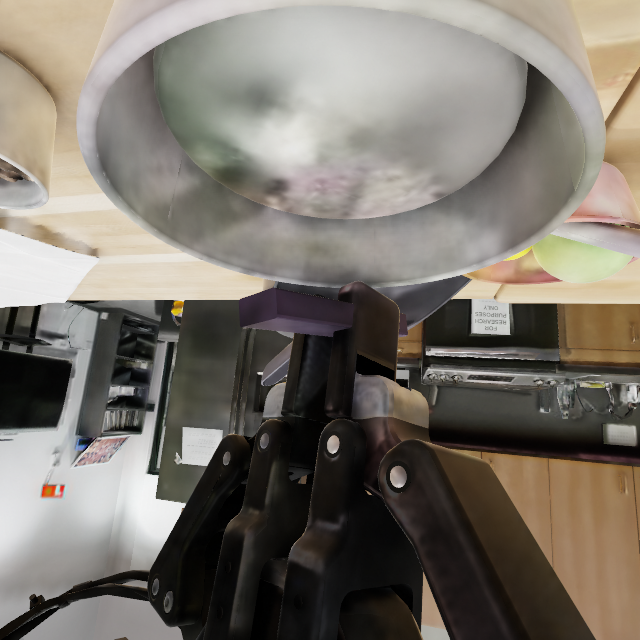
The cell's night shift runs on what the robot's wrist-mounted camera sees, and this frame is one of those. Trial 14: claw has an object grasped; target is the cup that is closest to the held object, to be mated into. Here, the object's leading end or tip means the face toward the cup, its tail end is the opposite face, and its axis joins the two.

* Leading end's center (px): (333, 307)
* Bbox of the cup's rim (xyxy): [100, 8, 585, 281]
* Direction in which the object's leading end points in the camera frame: [-0.06, -0.98, 0.19]
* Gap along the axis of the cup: 15.1 mm
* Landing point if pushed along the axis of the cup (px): (336, 256)
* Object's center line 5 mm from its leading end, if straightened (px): (331, 324)
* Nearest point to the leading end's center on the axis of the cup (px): (329, 279)
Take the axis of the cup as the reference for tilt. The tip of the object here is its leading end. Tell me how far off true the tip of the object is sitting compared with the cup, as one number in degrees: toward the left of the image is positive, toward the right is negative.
7°
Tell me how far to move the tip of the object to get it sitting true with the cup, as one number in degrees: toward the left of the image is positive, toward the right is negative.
-7°
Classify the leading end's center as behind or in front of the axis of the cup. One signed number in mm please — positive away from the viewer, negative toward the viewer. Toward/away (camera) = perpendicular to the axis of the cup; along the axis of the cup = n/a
24.8
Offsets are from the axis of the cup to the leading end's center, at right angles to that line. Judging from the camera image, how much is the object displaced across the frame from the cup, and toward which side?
1.2 mm toward the right
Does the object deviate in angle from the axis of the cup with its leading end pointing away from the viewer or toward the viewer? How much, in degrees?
1 deg toward
